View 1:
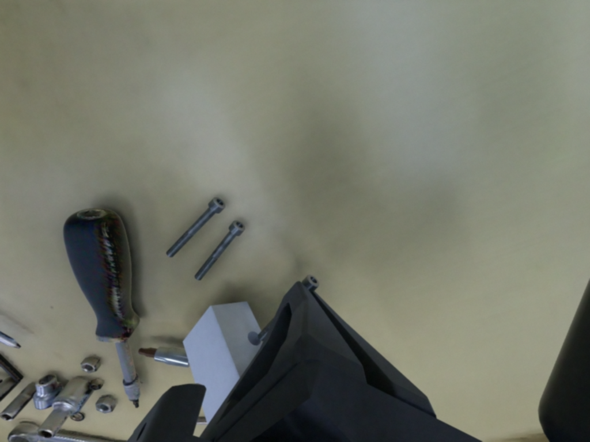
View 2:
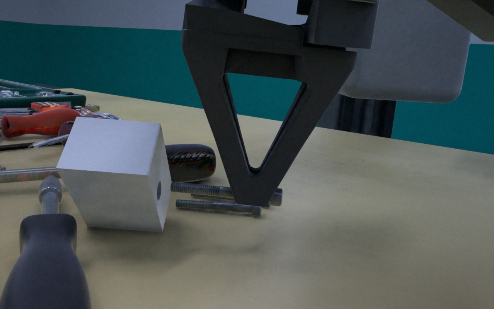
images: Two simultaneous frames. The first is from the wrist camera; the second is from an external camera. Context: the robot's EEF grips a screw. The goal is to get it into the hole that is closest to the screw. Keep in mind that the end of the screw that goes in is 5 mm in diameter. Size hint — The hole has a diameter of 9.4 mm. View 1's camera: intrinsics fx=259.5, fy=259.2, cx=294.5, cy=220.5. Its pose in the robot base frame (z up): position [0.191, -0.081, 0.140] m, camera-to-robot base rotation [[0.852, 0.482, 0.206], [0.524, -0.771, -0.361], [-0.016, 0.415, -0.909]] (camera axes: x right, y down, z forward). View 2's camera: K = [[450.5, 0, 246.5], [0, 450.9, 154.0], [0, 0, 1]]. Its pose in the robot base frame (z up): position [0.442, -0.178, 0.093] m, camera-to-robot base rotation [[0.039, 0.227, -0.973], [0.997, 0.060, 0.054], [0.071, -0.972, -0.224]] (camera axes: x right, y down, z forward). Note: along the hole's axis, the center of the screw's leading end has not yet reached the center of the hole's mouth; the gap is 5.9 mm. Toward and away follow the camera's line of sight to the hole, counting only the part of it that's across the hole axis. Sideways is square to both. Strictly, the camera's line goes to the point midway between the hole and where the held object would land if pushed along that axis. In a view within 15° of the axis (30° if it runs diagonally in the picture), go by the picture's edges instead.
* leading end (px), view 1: (260, 337)
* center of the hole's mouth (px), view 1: (254, 338)
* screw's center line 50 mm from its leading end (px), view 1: (311, 282)
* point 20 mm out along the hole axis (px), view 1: (272, 318)
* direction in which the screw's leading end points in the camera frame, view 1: [-0.59, 0.74, 0.33]
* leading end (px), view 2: (171, 186)
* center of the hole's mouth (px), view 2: (159, 190)
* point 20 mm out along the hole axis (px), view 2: (201, 194)
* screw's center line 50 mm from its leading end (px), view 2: (278, 197)
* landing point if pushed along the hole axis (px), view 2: (158, 185)
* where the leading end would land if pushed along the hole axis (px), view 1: (255, 343)
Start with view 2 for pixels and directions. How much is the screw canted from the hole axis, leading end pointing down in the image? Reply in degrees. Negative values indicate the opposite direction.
-1
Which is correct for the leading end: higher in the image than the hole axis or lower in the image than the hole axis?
higher
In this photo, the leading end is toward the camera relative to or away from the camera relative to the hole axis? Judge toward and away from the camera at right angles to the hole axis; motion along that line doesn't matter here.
toward
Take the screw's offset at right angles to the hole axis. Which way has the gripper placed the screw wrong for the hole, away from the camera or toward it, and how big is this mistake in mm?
Toward the camera, 2.3 mm.
